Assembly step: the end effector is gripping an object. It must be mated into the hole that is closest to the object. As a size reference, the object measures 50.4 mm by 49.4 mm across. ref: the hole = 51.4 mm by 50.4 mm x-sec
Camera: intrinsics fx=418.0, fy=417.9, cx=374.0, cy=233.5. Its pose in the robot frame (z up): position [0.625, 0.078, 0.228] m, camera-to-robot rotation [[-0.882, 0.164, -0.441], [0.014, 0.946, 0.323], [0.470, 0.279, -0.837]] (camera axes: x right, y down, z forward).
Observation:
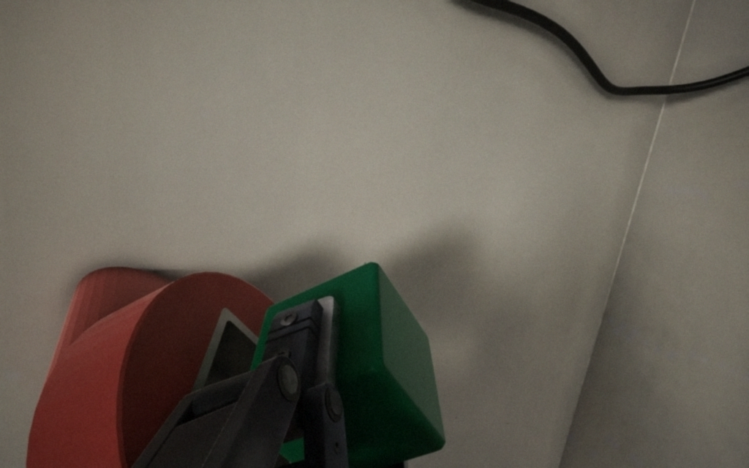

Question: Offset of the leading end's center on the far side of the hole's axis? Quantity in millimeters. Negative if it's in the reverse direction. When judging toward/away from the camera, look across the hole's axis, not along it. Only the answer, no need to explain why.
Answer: 5
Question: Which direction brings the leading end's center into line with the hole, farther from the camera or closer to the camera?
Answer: Closer
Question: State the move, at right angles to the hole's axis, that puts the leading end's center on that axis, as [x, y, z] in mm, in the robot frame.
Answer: [3.4, -2.1, 3.1]
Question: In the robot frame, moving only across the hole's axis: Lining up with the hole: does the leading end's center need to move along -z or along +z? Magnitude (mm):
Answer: 3 mm +z
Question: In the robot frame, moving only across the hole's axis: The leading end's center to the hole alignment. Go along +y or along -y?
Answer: -y
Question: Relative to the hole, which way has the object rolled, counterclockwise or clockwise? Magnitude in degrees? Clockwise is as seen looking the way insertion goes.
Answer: 1° clockwise
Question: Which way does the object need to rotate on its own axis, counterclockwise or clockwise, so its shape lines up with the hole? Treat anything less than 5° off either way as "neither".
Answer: neither
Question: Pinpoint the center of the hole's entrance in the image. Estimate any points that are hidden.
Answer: [254, 408]
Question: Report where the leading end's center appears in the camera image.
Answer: [291, 392]
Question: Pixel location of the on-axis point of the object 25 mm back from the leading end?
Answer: [347, 371]
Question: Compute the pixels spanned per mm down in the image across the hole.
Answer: 2.8
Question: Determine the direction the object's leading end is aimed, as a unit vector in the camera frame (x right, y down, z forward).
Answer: [-0.88, 0.41, 0.24]
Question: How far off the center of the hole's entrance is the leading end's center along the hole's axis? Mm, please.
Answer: 14 mm
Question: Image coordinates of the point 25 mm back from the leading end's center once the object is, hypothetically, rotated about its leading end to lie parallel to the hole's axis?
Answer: [347, 370]
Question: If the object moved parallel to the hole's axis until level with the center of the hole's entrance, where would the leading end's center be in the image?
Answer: [261, 404]
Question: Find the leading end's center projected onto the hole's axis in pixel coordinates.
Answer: [284, 396]
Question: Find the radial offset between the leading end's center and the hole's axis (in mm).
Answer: 5
